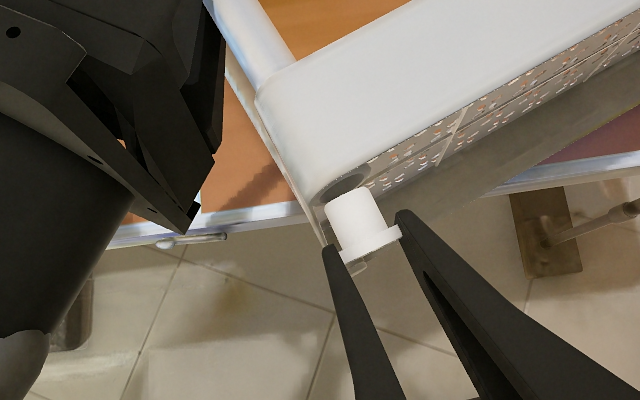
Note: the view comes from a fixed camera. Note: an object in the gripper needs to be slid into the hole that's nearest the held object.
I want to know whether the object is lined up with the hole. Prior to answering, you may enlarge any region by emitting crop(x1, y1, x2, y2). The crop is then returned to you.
crop(290, 140, 410, 260)
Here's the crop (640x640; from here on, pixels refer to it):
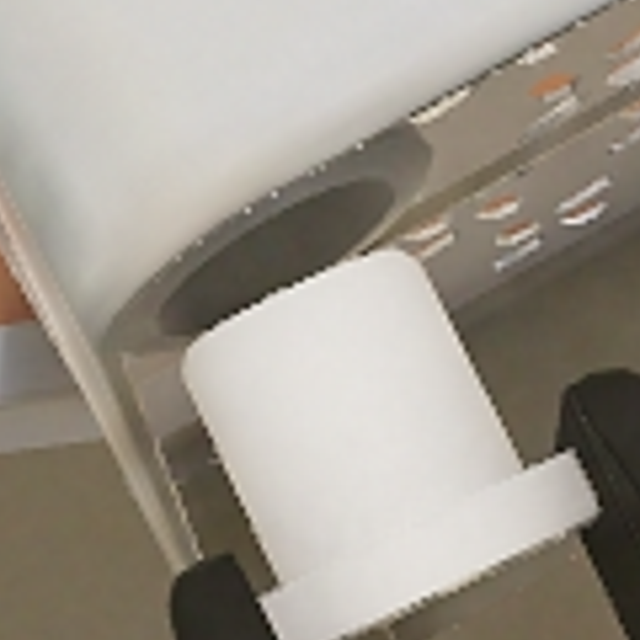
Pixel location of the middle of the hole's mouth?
[276, 257]
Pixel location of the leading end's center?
[292, 303]
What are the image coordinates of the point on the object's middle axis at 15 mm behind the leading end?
[426, 577]
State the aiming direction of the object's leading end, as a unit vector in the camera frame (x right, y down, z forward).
[-0.43, -0.89, 0.14]
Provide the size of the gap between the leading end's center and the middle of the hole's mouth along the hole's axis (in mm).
2.6 mm
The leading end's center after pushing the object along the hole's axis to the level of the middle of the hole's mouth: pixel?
[266, 260]
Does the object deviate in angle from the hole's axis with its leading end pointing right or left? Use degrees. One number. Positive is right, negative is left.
5
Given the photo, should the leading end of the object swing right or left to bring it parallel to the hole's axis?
Left
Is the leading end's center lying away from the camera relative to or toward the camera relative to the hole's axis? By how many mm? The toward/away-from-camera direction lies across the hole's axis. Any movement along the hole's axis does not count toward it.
Toward, 0.4 mm
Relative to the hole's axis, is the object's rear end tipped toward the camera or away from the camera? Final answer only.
Away
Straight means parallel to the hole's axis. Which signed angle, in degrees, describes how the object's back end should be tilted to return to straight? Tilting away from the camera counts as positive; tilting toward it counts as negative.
-7°
